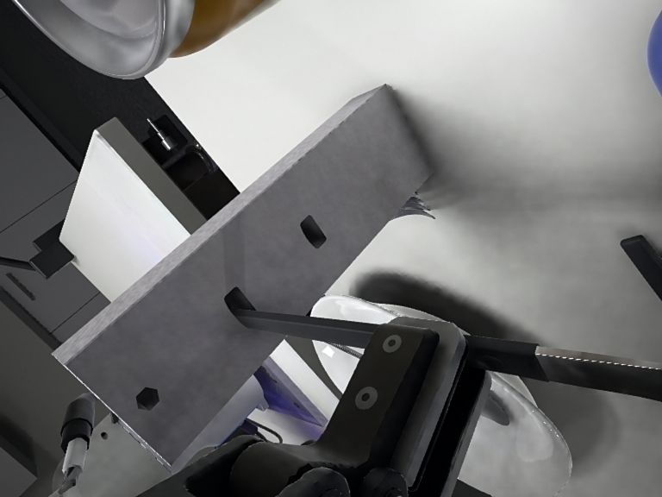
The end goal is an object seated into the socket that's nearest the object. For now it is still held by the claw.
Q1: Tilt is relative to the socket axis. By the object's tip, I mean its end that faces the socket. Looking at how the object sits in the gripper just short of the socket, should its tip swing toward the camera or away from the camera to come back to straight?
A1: Its tip should swing 11° away from the camera.

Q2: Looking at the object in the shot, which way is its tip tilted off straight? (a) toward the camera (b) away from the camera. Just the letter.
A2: a

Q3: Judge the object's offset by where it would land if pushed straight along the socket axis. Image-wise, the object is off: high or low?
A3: Low

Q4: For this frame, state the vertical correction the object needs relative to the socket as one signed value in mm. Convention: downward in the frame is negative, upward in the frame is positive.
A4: +4.5 mm

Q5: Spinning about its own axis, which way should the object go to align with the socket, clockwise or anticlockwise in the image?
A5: It should go clockwise.

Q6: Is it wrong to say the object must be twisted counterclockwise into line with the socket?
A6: Yes

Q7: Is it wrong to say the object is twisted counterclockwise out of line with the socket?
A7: No
